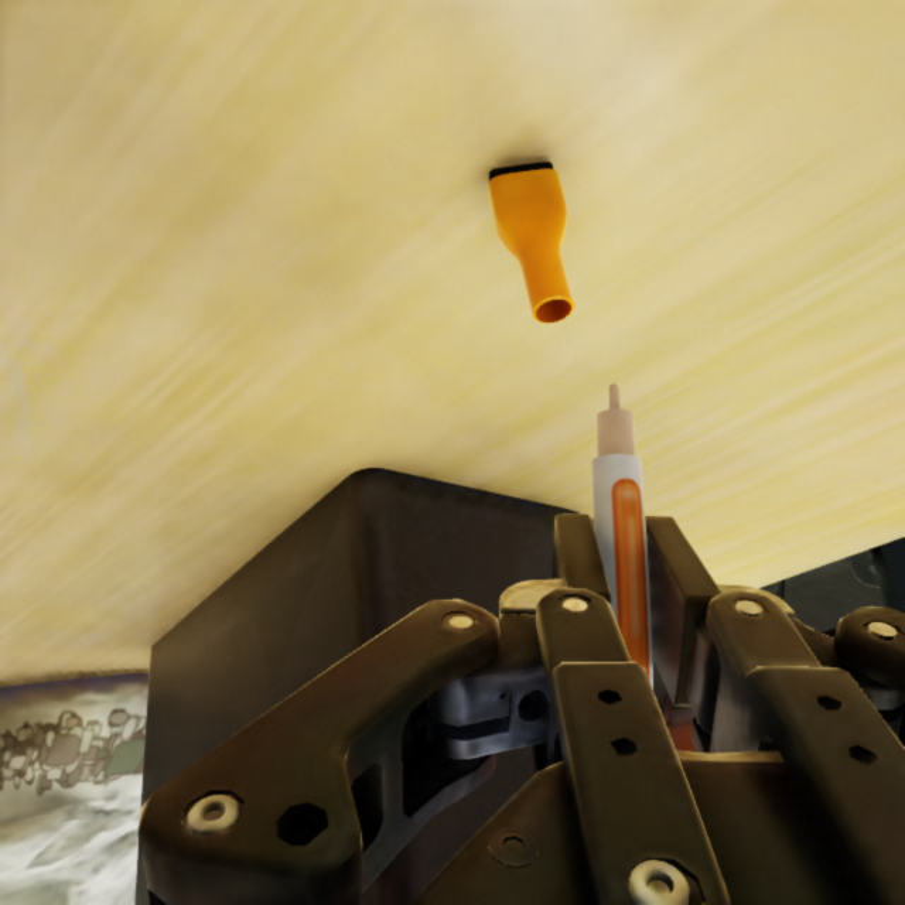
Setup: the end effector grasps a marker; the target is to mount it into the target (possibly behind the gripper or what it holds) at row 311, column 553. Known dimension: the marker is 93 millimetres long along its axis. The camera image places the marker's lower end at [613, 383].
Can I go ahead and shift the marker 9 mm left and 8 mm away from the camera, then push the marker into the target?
Not yet. Swing the marker's back end 12.0 degrees right and 7.3 degrees toward the camera, pivoting on its leading end. Then make that move, and slide it straight in.
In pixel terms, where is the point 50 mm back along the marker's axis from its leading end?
[621, 618]
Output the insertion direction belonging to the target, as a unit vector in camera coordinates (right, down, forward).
[-0.13, -0.87, 0.48]
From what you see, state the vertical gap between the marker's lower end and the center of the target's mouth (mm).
29 mm
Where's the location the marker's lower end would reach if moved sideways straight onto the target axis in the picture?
[578, 411]
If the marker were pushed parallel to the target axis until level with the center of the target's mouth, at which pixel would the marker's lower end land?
[585, 281]
